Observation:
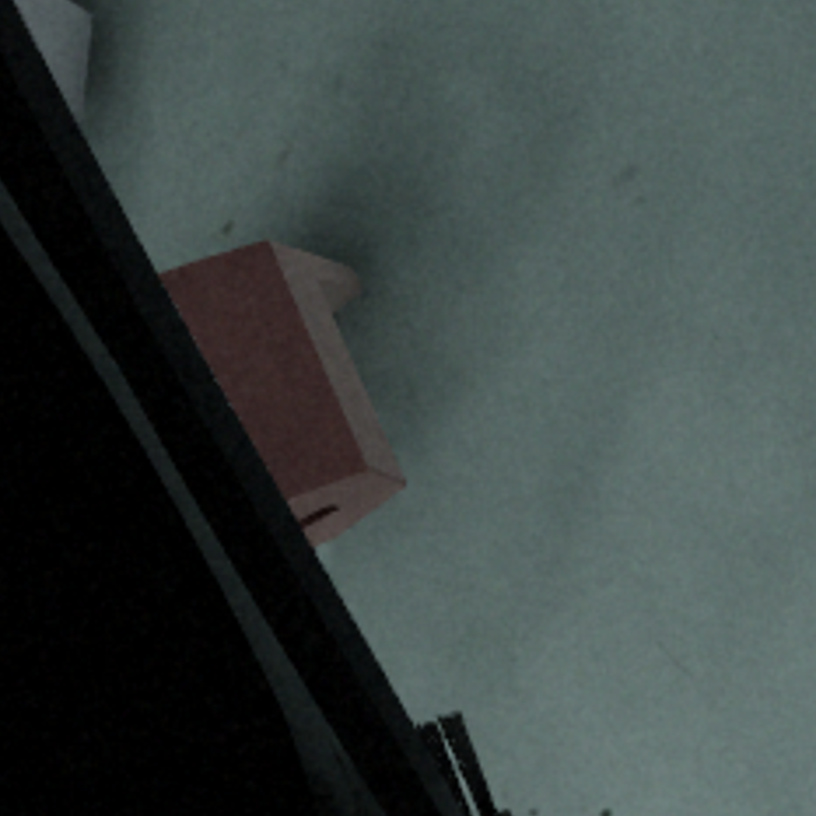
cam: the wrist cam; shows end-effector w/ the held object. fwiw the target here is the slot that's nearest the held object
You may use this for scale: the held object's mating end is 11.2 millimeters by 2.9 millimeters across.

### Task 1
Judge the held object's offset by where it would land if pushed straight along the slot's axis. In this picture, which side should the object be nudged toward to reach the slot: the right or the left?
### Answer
It should be nudged toward the left.
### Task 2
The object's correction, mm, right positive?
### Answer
-3.8 mm
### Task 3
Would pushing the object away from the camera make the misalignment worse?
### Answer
No
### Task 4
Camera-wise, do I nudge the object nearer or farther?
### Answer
farther
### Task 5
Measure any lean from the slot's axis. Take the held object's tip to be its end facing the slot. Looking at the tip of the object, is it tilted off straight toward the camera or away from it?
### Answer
Away
